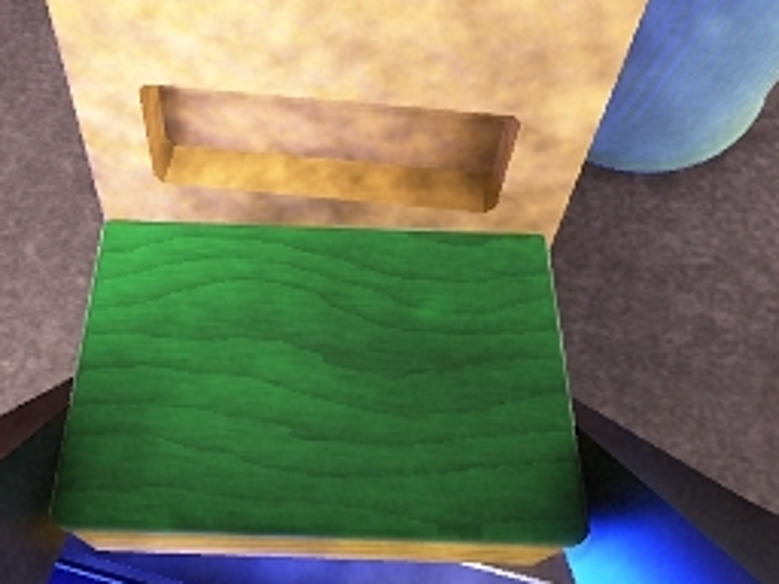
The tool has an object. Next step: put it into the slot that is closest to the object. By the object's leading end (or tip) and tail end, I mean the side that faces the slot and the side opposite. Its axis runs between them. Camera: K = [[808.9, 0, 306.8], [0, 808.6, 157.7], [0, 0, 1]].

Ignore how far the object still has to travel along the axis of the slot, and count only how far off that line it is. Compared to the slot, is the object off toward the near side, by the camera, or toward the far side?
Toward the near side, 4 mm.
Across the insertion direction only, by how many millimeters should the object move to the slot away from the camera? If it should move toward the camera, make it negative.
+4 mm
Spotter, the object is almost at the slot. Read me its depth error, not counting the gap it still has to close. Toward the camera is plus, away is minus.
+4 mm
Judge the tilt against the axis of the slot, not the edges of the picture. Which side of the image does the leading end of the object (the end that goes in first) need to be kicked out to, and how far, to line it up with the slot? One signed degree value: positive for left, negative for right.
-5°
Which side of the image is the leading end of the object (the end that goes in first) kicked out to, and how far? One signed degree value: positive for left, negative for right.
5°
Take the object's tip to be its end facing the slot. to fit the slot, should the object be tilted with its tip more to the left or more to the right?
right
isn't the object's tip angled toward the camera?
yes
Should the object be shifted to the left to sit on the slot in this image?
Yes
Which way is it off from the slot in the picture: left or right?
Right
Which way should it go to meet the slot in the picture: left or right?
Left
